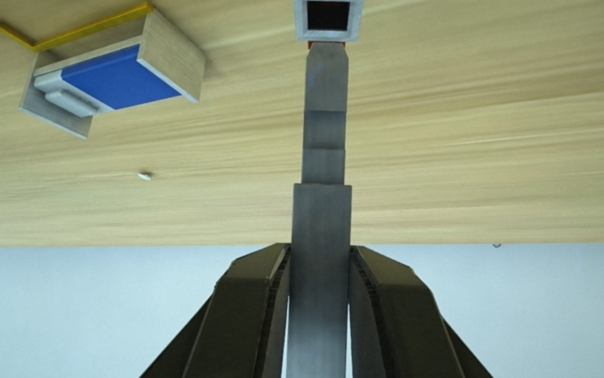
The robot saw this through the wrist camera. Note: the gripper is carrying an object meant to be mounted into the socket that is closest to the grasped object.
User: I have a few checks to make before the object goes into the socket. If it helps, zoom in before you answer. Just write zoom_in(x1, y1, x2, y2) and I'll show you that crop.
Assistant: zoom_in(200, 0, 460, 260)
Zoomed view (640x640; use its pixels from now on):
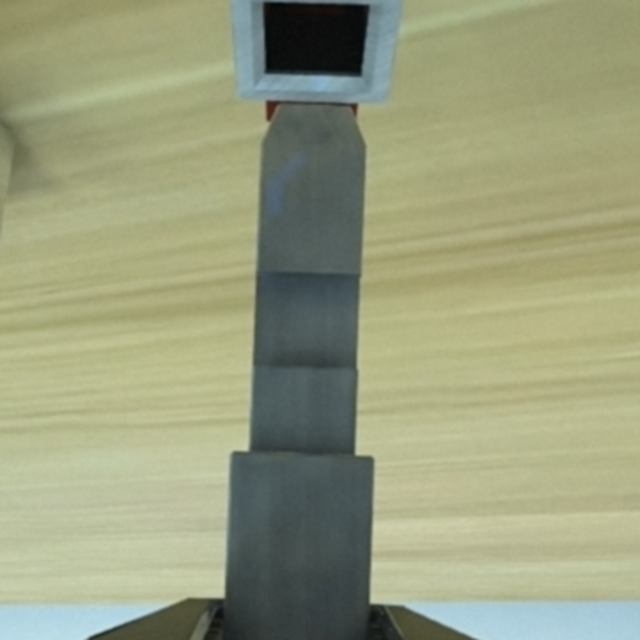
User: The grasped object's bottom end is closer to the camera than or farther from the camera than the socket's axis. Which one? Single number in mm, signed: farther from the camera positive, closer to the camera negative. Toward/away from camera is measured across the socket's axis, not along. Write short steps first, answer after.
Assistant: Leading end at (313, 117), socket at (314, 49)
Gap along the axis ≈ 7.3 mm
Pushed straight in, it lands at (316, 49)
Its miss has a component of 0.4 px farther from the camera
Scale that way ≈ 7.77 px/mm
Offset = 0.4 / 7.77 = 0.1 mm
Answer: 0.1
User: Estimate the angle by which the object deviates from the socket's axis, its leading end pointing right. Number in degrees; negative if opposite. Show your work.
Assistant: Leading end at (313, 117)
30 mm back along its center line: (300, 452)
If it were straight, that would be at (297, 433)
The difference has a component of 4.6 px right
At about 11.87 px/mm, that's 4.6 / 11.87 = 0.4 mm
Its back end leans asin(0.4 / 30) = 1° that way, so its leading end points left
Answer: -1
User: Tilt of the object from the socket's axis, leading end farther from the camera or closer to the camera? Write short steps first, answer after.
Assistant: If it were straight, the object would be seen about 53° from end-on
It's seen about 69° from end-on
Its back end leans 69 - 53 = 16° farther from the camera, so its leading end points closer to the camera
Answer: Closer
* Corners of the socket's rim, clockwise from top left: (257, 5), (375, 9), (365, 88), (259, 85)
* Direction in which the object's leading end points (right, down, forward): [0.04, -1.00, 0.03]
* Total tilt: 16 deg
